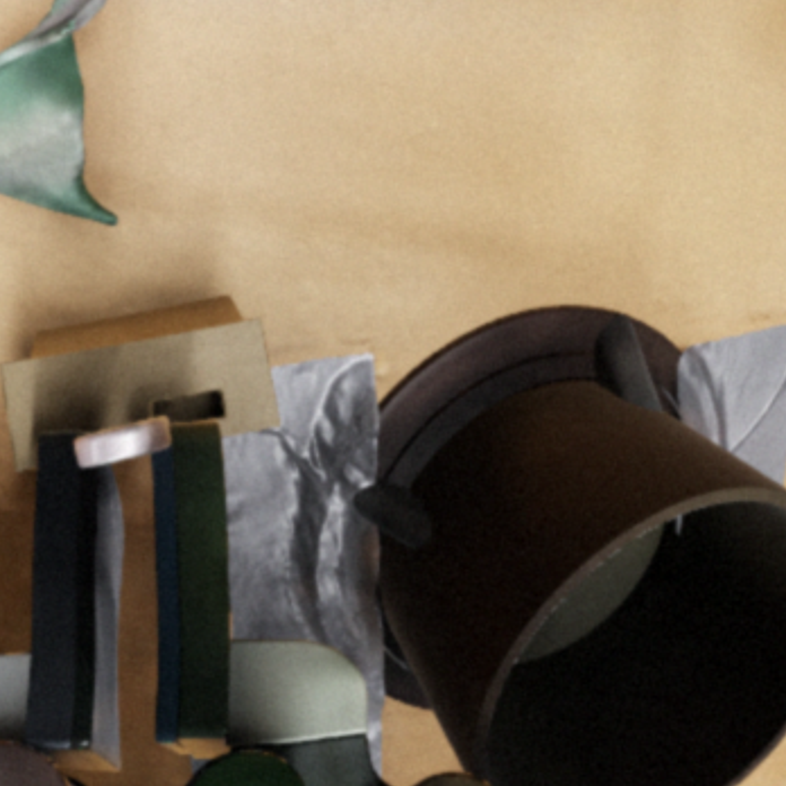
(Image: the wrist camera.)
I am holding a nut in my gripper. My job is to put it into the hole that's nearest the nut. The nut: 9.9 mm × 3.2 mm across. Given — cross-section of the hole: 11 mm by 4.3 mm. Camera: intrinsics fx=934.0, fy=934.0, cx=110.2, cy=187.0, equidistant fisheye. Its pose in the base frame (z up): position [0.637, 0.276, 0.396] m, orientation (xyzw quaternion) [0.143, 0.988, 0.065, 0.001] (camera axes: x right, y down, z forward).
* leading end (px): (133, 435)
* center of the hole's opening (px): (187, 409)
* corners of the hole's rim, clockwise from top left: (147, 401), (222, 388), (227, 417), (152, 431)
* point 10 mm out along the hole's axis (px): (186, 410)
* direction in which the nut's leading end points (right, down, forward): [0.09, 0.22, 0.97]
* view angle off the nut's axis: 4°
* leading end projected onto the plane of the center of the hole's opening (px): (140, 432)
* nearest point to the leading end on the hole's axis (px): (186, 410)
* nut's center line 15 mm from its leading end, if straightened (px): (124, 440)
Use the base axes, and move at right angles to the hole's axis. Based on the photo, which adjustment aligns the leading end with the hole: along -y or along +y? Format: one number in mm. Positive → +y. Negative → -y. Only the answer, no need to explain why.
-1
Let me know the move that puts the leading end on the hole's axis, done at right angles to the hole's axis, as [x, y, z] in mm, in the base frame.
[-7.3, -1.1, -0.5]
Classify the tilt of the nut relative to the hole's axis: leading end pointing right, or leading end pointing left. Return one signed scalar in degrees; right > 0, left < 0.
0
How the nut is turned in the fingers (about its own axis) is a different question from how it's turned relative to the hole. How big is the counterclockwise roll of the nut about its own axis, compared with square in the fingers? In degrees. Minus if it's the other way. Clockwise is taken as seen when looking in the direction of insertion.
10
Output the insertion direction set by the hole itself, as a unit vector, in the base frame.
[0.00, 0.37, -0.93]
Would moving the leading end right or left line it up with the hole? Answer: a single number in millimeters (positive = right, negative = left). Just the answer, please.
7
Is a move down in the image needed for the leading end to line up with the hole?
no
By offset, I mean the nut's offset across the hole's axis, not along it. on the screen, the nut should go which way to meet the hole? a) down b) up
b
